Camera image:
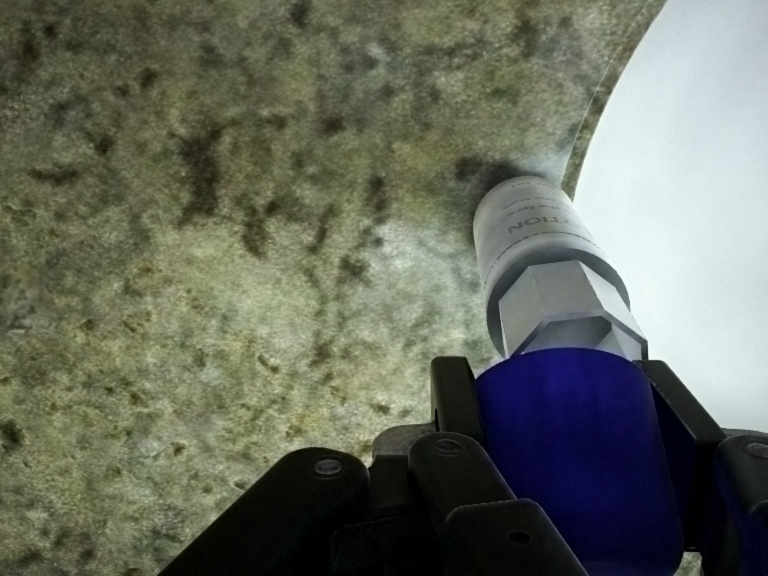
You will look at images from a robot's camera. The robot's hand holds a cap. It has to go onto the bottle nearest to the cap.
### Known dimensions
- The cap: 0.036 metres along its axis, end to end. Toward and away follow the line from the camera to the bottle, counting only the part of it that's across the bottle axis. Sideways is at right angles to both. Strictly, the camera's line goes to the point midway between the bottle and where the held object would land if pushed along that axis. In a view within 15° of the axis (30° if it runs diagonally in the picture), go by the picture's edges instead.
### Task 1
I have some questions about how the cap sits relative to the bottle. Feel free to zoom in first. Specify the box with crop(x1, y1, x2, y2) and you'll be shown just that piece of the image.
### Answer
crop(280, 126, 730, 576)
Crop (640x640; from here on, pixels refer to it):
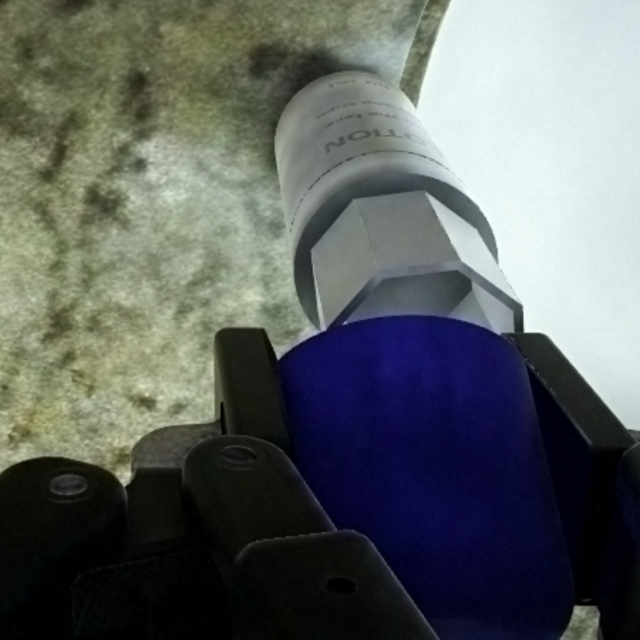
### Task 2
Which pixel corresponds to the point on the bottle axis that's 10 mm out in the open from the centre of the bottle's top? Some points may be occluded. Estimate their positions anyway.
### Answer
[439, 386]
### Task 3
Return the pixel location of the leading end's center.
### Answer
[392, 392]
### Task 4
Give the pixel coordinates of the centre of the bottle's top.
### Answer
[426, 354]
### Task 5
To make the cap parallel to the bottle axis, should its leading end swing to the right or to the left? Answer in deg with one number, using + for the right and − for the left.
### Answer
-8.7
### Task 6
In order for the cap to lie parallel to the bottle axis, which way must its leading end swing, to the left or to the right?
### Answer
Left
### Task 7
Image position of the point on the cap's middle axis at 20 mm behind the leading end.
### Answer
[411, 526]
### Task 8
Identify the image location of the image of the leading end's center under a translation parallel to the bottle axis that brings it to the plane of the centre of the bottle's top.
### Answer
[380, 354]
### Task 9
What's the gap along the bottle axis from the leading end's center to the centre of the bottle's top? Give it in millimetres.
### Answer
11.8 mm
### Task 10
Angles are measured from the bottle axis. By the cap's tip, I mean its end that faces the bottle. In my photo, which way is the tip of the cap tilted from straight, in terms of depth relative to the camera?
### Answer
Toward the camera
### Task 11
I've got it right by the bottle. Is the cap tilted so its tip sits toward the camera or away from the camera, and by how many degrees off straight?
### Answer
Tip toward the camera, 28.4°
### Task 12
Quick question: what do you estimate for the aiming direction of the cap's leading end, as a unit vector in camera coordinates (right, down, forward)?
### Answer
[0.02, -0.76, 0.65]
